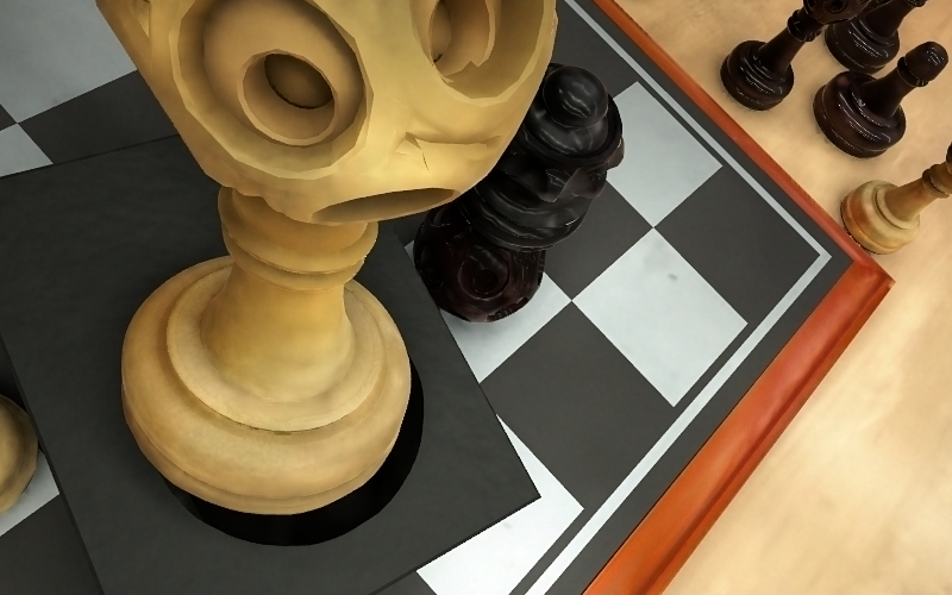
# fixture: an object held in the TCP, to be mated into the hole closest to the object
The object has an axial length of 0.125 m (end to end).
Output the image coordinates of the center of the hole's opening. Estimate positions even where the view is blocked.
(294, 405)

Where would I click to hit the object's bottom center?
(273, 390)

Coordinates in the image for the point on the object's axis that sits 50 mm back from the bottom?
(343, 42)

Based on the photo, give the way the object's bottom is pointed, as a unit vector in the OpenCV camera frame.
[-0.32, 0.56, 0.76]

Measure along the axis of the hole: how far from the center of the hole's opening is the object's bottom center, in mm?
7.6 mm

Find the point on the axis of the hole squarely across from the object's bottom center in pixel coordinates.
(295, 390)

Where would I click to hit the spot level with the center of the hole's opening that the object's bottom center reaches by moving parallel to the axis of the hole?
(274, 405)

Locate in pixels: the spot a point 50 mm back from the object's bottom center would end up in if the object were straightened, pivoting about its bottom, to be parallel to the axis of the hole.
(267, 167)

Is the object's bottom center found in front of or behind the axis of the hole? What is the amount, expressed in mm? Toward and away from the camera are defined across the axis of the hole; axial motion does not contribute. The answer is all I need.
0.0 mm

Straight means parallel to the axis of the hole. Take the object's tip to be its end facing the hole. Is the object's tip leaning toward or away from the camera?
It's leaning toward the camera.

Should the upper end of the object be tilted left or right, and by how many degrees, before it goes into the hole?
Left, 6 degrees
